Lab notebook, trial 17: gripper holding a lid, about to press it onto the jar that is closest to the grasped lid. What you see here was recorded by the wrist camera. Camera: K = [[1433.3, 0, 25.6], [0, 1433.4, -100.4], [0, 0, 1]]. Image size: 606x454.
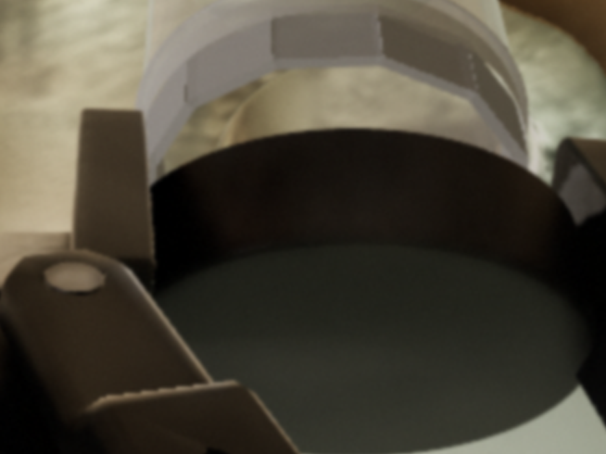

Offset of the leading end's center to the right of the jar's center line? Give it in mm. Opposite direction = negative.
0.1

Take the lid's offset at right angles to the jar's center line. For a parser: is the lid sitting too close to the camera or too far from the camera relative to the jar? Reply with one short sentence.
It is too far from the camera.

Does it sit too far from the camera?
Yes.

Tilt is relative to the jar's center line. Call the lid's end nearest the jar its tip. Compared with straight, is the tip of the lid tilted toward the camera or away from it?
The tip is tilted 11° toward the camera.
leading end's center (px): [339, 255]
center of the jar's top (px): [333, 199]
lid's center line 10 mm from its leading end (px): [347, 339]
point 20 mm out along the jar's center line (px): [347, 342]
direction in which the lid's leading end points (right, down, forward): [0.07, -0.73, 0.68]
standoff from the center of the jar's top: 7.7 mm
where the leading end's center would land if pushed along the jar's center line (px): [334, 203]
